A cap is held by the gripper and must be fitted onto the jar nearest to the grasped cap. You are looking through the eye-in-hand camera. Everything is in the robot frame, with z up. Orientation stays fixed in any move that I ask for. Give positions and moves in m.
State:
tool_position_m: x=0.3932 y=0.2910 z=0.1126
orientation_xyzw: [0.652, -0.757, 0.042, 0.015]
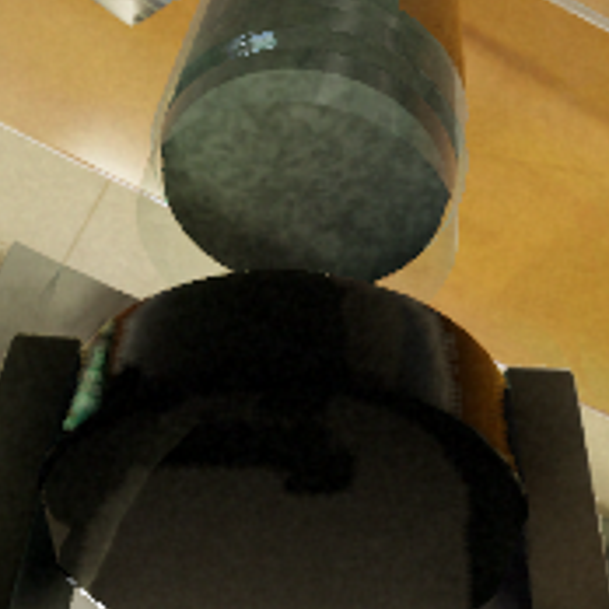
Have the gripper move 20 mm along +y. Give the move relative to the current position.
x=0.0000 y=0.0200 z=0.0000

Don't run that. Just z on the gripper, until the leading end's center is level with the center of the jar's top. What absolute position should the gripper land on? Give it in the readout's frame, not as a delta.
x=0.3932 y=0.2910 z=0.0743
